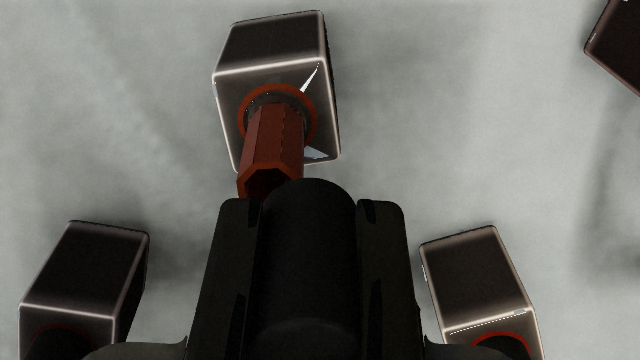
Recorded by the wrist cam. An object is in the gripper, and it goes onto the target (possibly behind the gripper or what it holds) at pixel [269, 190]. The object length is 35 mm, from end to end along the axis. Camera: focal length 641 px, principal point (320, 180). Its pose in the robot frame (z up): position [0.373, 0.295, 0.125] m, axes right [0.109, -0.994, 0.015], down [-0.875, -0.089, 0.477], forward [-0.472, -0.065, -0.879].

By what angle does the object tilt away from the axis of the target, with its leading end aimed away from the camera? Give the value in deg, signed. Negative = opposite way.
-0.7
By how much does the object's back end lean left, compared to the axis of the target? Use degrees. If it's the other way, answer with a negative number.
0.3
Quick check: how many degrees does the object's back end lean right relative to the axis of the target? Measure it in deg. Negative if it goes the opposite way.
-0.3
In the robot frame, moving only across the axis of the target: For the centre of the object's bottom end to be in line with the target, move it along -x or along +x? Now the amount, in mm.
0.7 mm -x
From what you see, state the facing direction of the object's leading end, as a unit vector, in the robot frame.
[0.01, 0.00, -1.00]
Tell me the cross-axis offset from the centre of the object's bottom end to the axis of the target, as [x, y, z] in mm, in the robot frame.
[-0.7, 7.3, 0.0]
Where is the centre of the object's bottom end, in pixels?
(309, 219)
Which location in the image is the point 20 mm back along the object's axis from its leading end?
(308, 295)
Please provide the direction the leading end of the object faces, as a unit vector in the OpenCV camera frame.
[-0.01, -0.49, 0.87]
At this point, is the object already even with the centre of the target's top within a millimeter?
no
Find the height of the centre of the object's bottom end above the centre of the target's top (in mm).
10.1
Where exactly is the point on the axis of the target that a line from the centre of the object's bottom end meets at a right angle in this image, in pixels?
(266, 219)
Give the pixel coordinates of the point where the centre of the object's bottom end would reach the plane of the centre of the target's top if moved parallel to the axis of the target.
(309, 190)
